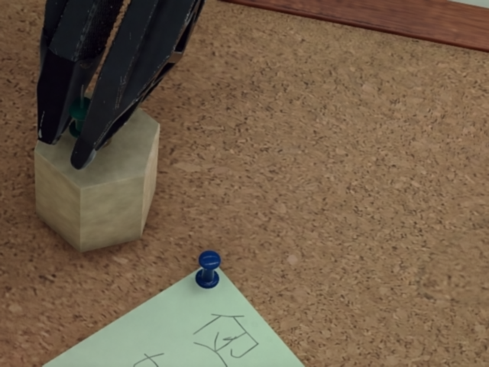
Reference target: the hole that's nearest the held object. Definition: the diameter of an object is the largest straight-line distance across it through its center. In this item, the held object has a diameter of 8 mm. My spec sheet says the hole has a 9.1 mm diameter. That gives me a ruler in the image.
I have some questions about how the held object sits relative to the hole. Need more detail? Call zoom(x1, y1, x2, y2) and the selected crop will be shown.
zoom(10, 70, 170, 230)
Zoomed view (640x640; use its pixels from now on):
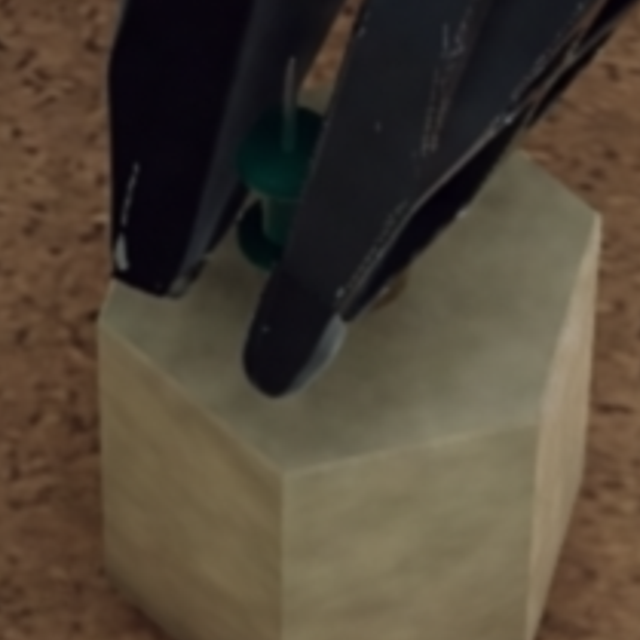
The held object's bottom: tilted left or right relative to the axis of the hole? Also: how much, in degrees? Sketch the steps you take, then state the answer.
Bottom at (283, 242)
20 mm back along its center line: (291, 90)
If it were straight, that would be at (284, 83)
The difference has a component of 6.7 px right
At about 13.95 px/mm, that's 6.7 / 13.95 = 0.5 mm
Its tail end leans asin(0.5 / 20) = 1° that way, so its bottom points left
So: 1° left
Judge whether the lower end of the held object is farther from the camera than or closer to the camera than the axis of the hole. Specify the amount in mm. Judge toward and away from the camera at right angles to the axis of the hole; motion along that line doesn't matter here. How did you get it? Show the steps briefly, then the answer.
Bottom at (283, 242), hole at (351, 264)
Gap along the axis ≈ 8.2 mm
Pushed straight in, it lands at (283, 305)
Its miss has a component of 41.4 px closer to the camera
Scale that way ≈ 10.91 px/mm
Offset = 41.4 / 10.91 = 3.8 mm
So: 3.8 mm closer
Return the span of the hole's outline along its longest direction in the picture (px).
120
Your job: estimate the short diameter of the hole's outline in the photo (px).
98
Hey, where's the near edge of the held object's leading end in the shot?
(282, 282)
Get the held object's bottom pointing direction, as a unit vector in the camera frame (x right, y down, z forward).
[-0.11, 0.52, 0.85]
